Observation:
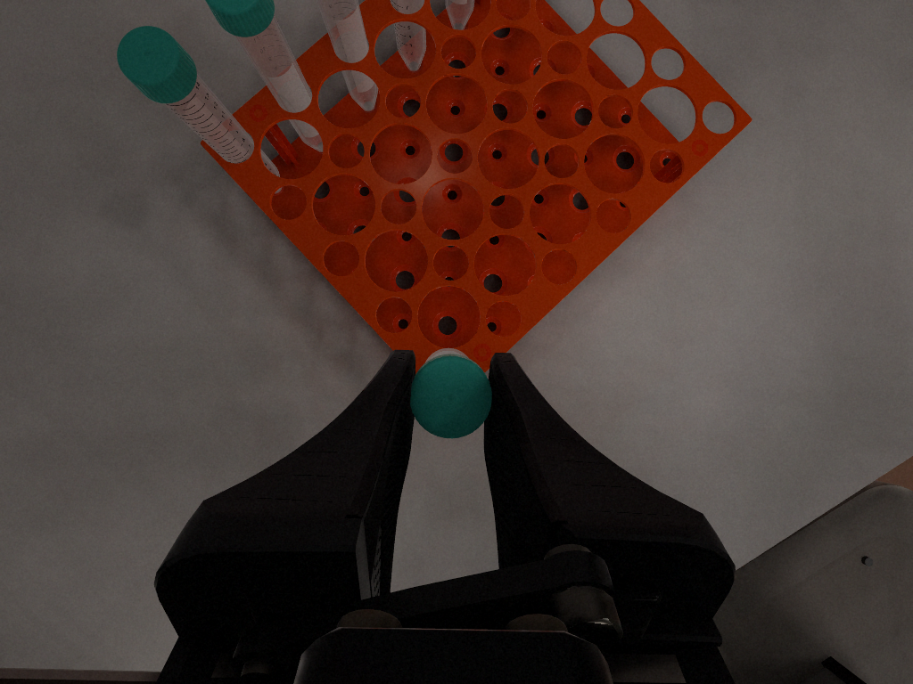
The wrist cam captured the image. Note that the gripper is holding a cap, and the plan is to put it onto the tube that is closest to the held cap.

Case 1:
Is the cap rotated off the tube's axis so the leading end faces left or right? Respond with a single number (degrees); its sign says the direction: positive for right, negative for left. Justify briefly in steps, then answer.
Leading end at (450, 393)
10 mm back along its center line: (451, 397)
If it were straight, that would be at (451, 396)
The difference has a component of 0.4 px left
At about 4.1 px/mm, that's 0.4 / 4.1 = 0.1 mm
Its back end leans asin(0.1 / 10) = 1° that way, so its leading end points right
=> +1
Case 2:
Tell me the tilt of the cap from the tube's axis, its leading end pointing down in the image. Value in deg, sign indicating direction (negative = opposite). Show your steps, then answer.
Leading end at (450, 393)
10 mm back along its center line: (451, 397)
If it were straight, that would be at (451, 396)
The difference has a component of 0.5 px down in the image
At about 4.12 px/mm, that's 0.5 / 4.12 = 0.1 mm
Its back end leans asin(0.1 / 10) = 1° that way, so its leading end points up in the image
=> -1
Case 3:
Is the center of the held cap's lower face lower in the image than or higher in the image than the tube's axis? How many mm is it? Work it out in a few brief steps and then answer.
Leading end at (450, 393), tube at (448, 373)
Gap along the axis ≈ 26.8 mm
Pushed straight on, it lands at (449, 387)
Its miss has a component of 14.0 px down in the image
Scale that way ≈ 3.06 px/mm
Offset = 14.0 / 3.06 = 4.6 mm
=> lower, 4.6 mm
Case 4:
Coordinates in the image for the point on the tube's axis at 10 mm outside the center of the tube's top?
(448, 374)
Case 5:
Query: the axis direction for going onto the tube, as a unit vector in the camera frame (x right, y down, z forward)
[-0.03, 0.04, 1.00]
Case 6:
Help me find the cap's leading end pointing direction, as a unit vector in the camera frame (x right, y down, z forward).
[-0.02, 0.03, 1.00]
